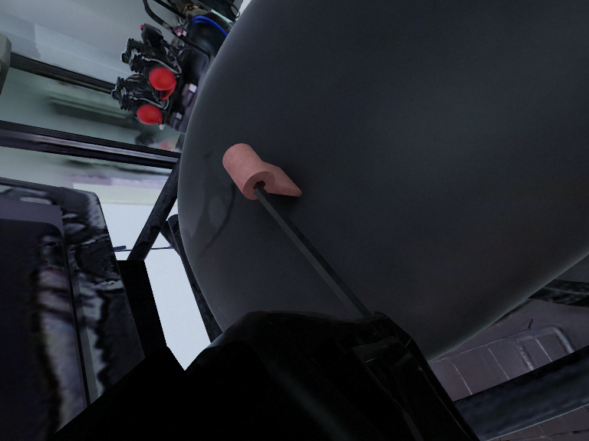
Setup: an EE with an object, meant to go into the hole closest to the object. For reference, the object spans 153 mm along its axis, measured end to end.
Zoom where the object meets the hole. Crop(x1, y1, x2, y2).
crop(200, 140, 300, 240)
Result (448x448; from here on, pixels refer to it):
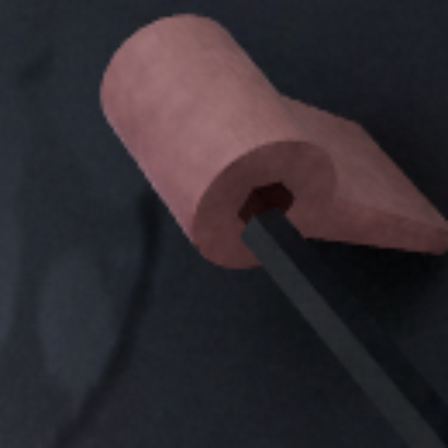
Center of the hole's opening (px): (266, 206)
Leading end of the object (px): (264, 229)
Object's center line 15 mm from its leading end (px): (343, 325)
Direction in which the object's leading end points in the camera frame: [-0.56, -0.65, 0.51]
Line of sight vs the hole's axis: 49 degrees
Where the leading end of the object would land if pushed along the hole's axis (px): (245, 203)
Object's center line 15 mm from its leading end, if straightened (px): (338, 328)
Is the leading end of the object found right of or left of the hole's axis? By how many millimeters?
1.6 mm left
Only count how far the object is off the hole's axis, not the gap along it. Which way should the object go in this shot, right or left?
It should go right.
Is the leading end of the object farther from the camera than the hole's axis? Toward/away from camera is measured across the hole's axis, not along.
No
